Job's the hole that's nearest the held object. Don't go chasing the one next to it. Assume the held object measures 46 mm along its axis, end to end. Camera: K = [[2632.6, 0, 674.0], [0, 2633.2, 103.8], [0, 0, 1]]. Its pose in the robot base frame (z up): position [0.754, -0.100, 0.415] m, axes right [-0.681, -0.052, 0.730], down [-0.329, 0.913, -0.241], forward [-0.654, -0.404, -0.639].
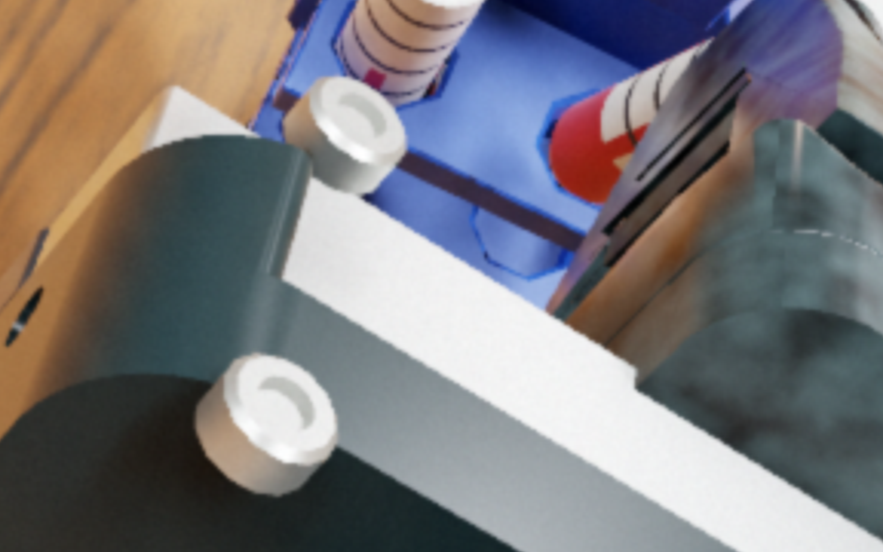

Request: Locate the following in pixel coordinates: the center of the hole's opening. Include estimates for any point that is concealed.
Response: (597, 149)
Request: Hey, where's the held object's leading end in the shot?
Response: (583, 159)
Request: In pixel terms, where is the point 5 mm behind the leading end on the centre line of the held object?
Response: (610, 147)
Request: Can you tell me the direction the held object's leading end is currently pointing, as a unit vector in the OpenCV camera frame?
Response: [-0.48, 0.22, 0.85]
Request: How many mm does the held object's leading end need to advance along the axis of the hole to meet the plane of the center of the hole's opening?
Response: 9.0 mm
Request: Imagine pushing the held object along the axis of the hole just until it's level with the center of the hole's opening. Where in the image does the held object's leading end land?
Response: (552, 194)
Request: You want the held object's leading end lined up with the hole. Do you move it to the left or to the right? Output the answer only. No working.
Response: Right
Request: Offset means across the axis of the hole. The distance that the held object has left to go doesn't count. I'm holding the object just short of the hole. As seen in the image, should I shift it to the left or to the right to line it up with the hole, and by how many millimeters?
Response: To the right, 4.1 mm
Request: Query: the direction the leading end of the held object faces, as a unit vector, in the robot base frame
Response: [-0.30, -0.12, -0.95]
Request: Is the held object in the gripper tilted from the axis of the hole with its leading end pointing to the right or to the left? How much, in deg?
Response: Left, 9°
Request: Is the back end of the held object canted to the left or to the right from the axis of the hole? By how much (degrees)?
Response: Right, 9°
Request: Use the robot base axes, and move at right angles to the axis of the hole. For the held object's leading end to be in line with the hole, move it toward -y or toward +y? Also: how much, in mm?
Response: -y, 5.0 mm
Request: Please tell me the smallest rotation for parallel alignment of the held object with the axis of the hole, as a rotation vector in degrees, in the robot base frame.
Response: [6, 10, -3]
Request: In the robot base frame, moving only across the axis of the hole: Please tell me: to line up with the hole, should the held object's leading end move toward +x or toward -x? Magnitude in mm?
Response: -x, 3.3 mm
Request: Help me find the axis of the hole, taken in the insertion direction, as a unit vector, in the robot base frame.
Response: [-0.46, 0.00, -0.89]
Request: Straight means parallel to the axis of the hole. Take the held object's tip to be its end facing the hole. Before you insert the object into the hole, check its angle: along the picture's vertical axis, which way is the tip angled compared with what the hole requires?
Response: Up
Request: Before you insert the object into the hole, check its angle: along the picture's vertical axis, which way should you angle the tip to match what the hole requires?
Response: Down
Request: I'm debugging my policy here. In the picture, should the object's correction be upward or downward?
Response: Upward
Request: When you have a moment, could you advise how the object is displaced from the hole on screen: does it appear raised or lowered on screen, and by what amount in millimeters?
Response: Lowered, 4.8 mm
